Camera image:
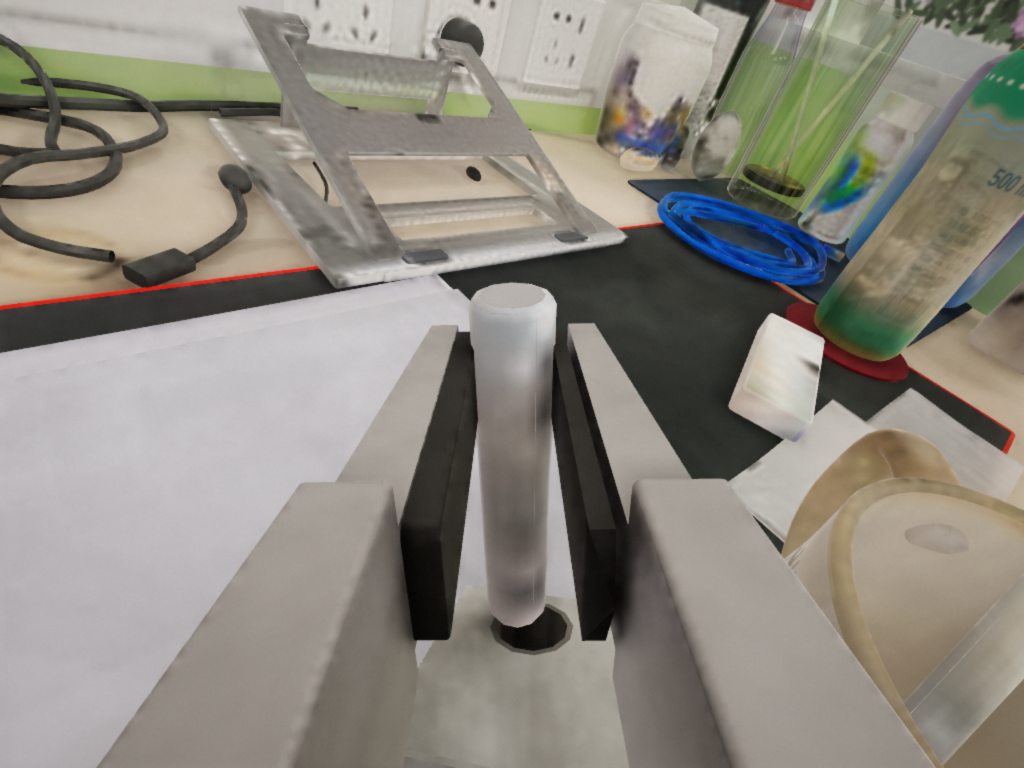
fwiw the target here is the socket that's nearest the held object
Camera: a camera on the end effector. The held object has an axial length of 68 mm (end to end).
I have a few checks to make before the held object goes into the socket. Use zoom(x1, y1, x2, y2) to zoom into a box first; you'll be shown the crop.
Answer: zoom(340, 350, 670, 680)
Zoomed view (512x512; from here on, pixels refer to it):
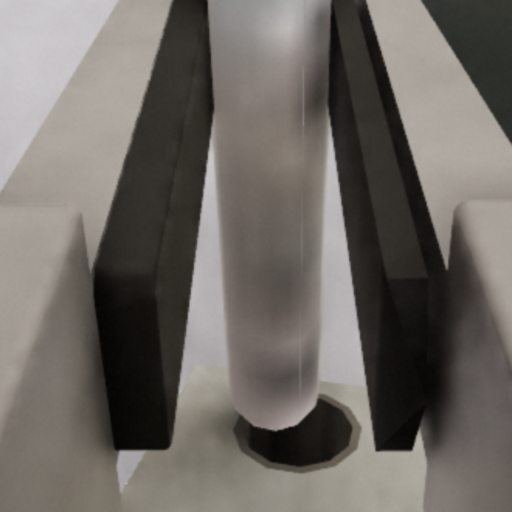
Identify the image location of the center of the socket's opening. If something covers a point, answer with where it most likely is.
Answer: (297, 428)
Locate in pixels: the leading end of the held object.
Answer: (274, 393)
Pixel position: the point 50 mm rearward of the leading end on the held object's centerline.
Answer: (269, 80)
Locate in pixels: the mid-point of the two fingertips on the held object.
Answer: (269, 25)
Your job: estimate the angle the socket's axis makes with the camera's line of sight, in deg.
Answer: 54 degrees
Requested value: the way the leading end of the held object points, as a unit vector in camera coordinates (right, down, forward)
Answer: [0.01, 0.84, 0.54]
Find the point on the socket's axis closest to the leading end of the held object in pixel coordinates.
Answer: (297, 394)
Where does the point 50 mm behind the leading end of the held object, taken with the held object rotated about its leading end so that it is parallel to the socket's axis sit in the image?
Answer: (270, 17)
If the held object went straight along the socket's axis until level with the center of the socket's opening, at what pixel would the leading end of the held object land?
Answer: (274, 427)
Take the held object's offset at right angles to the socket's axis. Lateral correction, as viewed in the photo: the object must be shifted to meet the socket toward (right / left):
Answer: Right
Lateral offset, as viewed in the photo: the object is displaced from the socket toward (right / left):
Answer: Left
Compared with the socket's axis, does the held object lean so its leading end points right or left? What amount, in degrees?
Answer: 0 degrees
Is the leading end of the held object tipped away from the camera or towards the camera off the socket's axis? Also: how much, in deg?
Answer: away, 22 degrees
